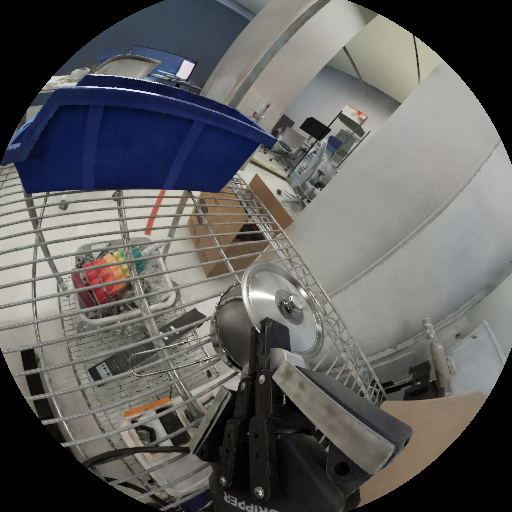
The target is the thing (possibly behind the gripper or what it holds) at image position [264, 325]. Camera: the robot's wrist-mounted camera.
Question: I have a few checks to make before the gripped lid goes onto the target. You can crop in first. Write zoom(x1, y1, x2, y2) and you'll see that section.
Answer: zoom(140, 230, 350, 440)
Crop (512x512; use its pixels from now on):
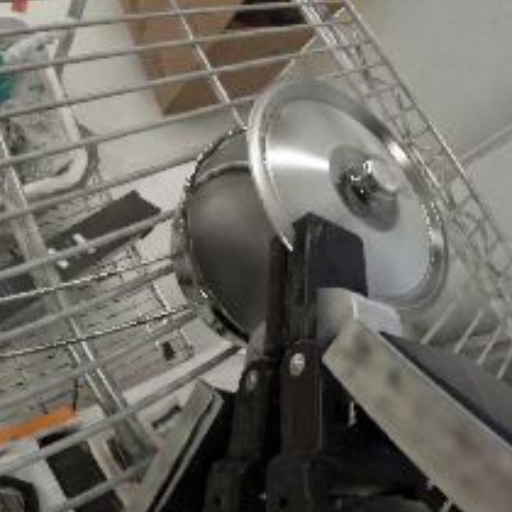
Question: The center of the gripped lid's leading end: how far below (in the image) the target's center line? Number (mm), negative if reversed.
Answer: -3.1
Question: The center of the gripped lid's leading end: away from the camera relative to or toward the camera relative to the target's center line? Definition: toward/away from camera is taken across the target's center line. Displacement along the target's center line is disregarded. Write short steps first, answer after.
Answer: Leading end at (356, 193), target at (303, 233)
Gap along the axis ≈ 29.1 mm
Pushed straight on, it lands at (308, 221)
Its miss has a component of 10.6 px away from the camera
Scale that way ≈ 1.93 px/mm
Offset = 10.6 / 1.93 = 5.5 mm
Answer: Away
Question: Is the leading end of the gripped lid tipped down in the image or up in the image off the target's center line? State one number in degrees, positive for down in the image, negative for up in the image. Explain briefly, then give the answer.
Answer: Leading end at (356, 193)
10 mm back along its center line: (377, 178)
If it were straight, that would be at (375, 181)
The difference has a component of 1.2 px up in the image
At about 2.91 px/mm, that's 1.2 / 2.91 = 0.4 mm
Its tail end leans asin(0.4 / 10) = 2° that way, so its leading end points down in the image
Answer: 2
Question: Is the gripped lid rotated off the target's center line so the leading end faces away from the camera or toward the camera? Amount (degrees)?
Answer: Toward, 10°
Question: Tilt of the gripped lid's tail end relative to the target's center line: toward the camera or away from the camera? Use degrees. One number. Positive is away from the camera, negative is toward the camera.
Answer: 10
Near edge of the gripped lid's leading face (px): (285, 231)
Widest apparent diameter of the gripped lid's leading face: 239 px
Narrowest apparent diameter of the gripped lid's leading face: 131 px
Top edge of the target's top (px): (241, 125)
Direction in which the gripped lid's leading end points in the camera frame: [-0.62, 0.63, 0.47]
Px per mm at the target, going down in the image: 2.6
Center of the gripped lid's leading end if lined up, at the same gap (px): (352, 205)
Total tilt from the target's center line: 10°
